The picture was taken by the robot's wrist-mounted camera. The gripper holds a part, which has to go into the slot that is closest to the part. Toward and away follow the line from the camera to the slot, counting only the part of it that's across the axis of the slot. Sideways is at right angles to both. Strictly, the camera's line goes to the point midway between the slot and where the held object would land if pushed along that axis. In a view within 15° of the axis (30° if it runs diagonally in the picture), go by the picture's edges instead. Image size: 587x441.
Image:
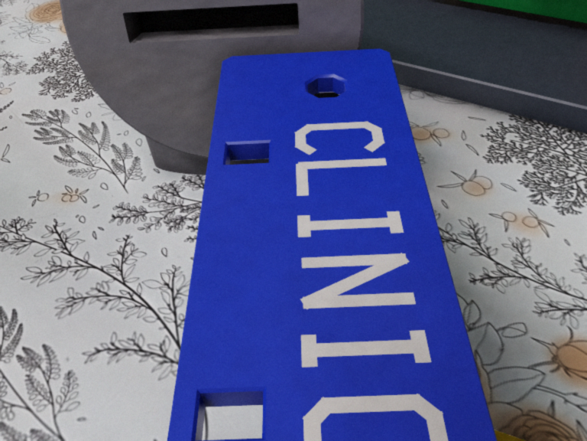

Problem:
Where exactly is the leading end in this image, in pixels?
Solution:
(305, 61)
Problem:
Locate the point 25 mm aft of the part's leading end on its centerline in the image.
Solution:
(308, 101)
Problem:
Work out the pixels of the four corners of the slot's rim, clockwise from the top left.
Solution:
(122, 12), (297, 3), (299, 34), (129, 43)
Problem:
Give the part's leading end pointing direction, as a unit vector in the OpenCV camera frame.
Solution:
[-0.02, -0.72, 0.70]
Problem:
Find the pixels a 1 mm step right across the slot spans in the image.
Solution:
2.9
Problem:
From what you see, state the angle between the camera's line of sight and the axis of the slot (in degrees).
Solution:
18
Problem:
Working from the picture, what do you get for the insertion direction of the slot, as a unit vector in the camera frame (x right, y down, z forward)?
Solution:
[0.06, -0.55, 0.83]
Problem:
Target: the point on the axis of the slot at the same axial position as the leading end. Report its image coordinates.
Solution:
(209, 26)
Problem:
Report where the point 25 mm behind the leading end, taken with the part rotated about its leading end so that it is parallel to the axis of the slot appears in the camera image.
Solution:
(302, 85)
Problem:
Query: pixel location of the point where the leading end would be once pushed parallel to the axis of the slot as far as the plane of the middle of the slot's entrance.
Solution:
(306, 57)
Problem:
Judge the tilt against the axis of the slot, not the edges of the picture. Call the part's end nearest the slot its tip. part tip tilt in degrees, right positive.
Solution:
-9
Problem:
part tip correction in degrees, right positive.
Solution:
9
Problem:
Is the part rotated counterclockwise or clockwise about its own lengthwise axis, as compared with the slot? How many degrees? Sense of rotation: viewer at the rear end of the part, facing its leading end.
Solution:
1 degree clockwise
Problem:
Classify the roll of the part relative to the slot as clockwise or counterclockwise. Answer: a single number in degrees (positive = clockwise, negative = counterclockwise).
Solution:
1
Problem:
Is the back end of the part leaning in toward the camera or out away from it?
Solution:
away
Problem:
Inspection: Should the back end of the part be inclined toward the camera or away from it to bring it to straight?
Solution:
The back end should be inclined 10° toward the camera.
